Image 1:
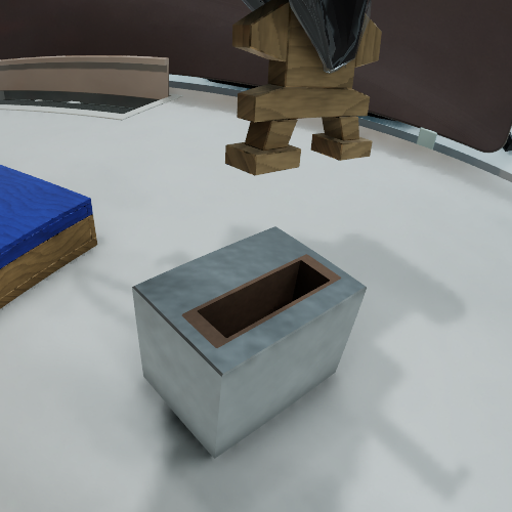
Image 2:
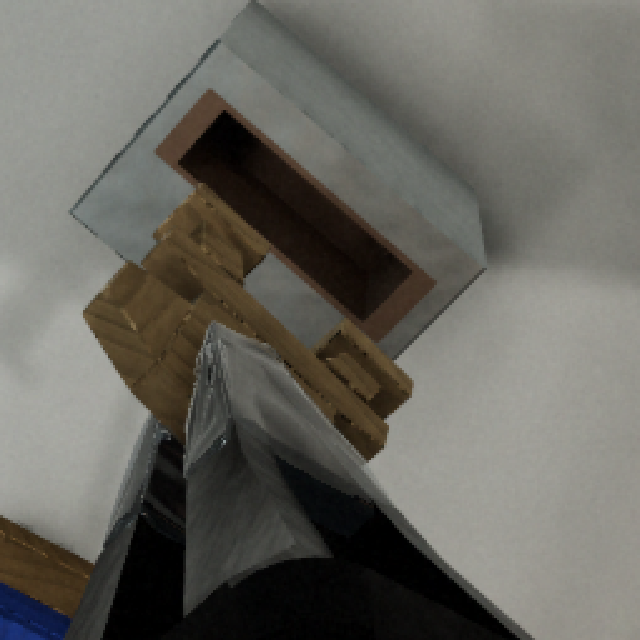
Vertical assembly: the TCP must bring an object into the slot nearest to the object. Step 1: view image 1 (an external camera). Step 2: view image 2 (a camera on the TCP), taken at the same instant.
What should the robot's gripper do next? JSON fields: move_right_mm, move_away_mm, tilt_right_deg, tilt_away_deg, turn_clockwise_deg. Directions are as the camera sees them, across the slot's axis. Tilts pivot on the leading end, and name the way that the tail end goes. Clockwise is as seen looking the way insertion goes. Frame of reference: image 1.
{"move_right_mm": -4.4, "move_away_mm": 3.7, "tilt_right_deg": 2, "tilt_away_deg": -5, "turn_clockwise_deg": -2}
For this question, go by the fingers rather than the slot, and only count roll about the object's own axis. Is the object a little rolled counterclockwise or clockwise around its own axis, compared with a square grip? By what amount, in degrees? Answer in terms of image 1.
clockwise, 1 degree
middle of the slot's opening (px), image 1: (268, 294)
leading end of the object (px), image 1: (305, 158)
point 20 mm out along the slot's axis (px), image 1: (276, 246)
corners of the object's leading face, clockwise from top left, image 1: (224, 164), (341, 146), (370, 156), (254, 176)
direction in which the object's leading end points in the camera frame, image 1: [-0.01, 0.74, 0.67]
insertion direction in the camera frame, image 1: [-0.03, 0.67, 0.74]
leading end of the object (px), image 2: (286, 302)
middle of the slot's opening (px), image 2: (294, 216)
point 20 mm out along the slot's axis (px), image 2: (283, 252)
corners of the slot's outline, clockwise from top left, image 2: (224, 109), (413, 271), (363, 322), (176, 162)
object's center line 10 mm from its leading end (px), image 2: (272, 330)
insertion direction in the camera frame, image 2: [0.14, -0.19, 0.97]
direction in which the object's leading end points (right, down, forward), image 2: [0.24, -0.23, 0.94]
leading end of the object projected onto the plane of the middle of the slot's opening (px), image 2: (313, 197)
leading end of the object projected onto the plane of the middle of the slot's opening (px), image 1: (279, 303)
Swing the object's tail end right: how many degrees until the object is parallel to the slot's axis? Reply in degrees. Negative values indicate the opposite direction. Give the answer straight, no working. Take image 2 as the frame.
5
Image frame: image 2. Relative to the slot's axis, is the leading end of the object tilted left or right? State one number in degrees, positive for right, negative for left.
5
